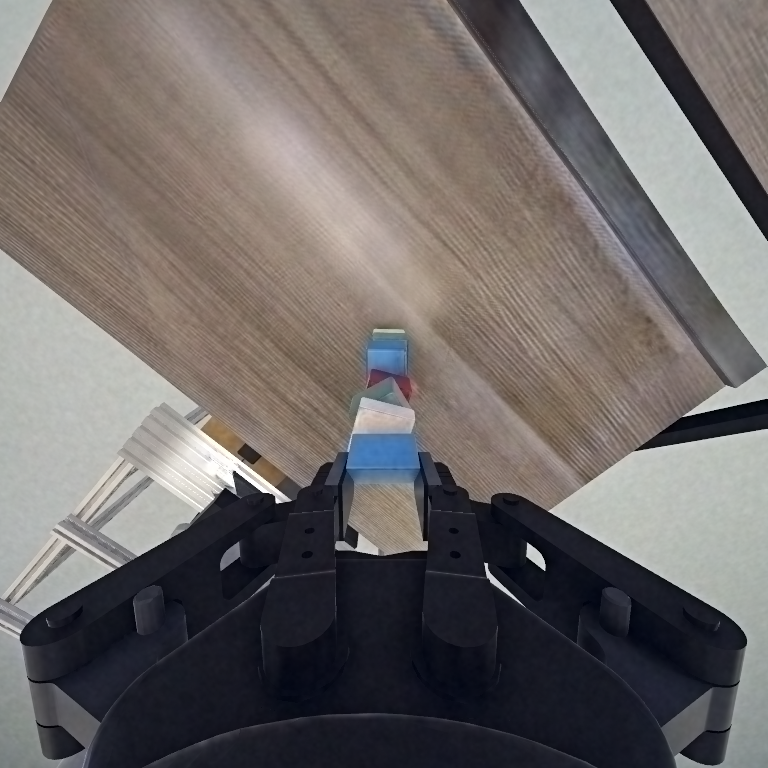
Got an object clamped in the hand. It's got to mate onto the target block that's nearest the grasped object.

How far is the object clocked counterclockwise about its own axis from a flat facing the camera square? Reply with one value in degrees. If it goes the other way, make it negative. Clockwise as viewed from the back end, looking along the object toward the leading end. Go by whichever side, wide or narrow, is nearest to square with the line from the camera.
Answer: 1

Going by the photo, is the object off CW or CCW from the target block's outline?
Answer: It's off 16° CCW.

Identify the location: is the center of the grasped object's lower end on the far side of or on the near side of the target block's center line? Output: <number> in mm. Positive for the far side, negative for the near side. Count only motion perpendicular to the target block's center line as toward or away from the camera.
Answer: 2.1

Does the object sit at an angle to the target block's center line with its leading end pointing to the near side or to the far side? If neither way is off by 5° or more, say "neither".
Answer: neither

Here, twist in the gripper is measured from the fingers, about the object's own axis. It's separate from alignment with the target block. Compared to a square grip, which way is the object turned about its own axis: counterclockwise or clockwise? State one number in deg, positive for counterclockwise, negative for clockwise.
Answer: 0
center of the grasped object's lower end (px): [384, 457]
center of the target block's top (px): [380, 437]
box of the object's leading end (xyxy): [352, 431, 414, 482]
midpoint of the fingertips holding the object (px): [384, 477]
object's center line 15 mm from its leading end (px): [383, 476]
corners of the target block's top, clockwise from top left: [359, 406], [415, 420], [400, 466], [346, 453]
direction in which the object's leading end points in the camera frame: [0.01, -0.34, 0.94]
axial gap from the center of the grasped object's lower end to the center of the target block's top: 17.4 mm
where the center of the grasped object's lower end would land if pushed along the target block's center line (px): [384, 440]
